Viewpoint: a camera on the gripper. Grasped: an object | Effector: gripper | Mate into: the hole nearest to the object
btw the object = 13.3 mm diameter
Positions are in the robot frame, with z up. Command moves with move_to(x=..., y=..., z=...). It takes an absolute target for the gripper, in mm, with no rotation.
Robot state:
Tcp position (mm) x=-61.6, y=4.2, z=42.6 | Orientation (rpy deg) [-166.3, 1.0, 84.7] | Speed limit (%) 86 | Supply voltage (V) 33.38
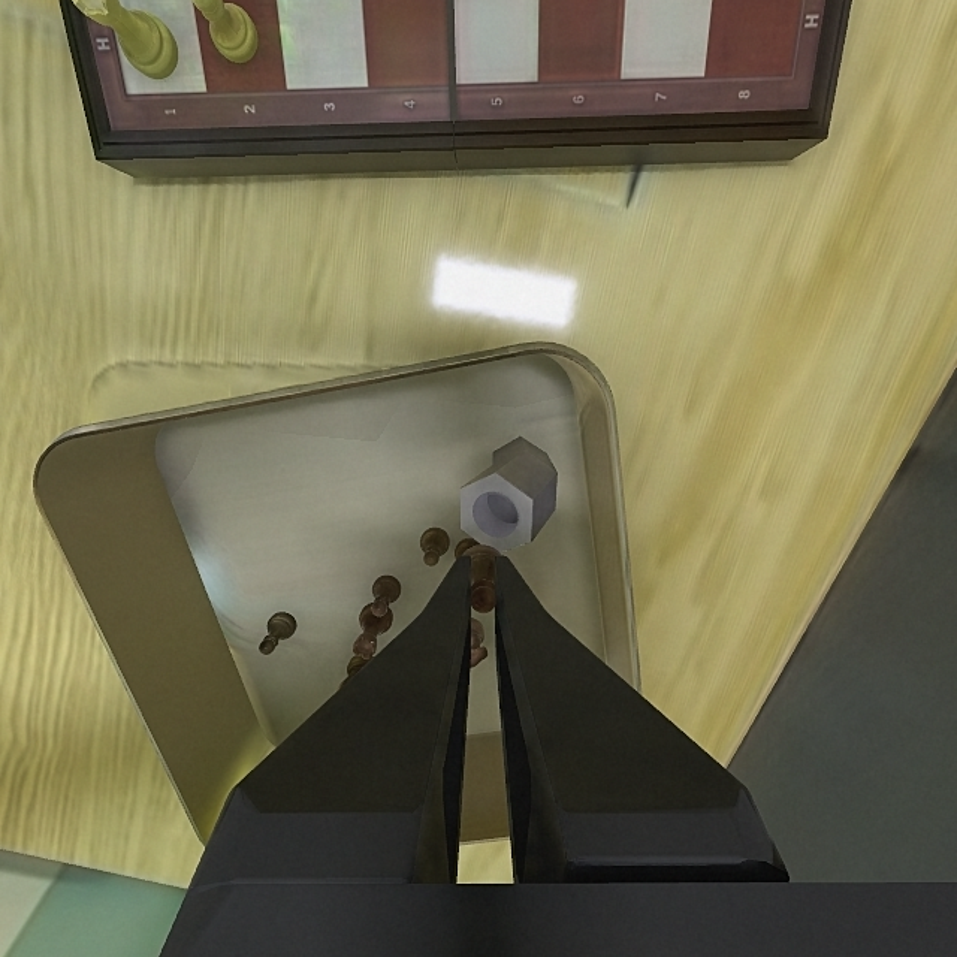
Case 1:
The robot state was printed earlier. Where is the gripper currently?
x=-61.6, y=4.2, z=42.6

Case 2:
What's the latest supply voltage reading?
33.38 V
